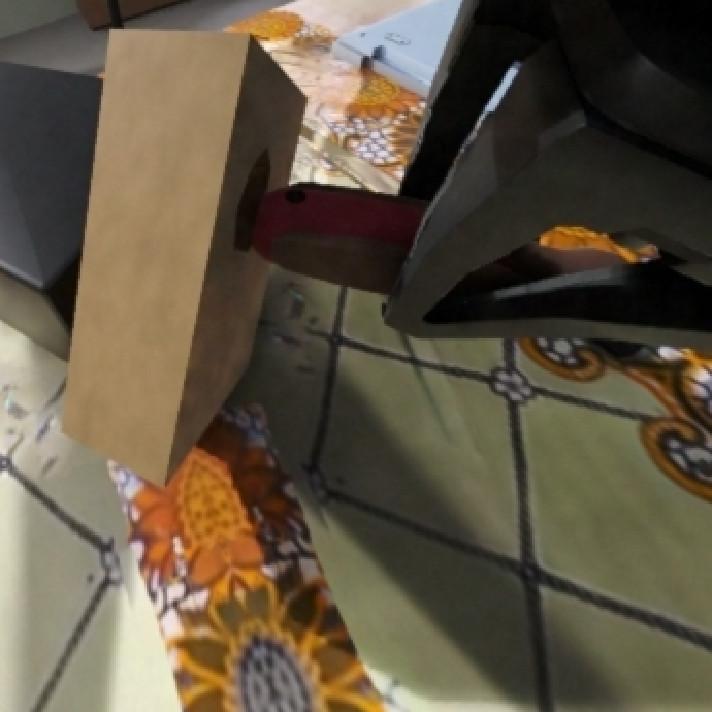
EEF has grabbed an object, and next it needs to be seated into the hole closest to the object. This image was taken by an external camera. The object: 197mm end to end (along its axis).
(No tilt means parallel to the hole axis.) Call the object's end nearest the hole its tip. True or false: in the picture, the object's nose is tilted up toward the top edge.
False

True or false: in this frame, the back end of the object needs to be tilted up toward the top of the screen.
False

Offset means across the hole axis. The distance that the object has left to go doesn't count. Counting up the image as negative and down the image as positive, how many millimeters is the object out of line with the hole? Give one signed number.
+5.1 mm

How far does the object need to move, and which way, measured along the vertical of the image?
5.1 mm toward the top

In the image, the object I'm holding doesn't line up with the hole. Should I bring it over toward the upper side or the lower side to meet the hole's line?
upper

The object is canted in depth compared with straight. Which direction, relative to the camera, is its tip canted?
Toward the camera
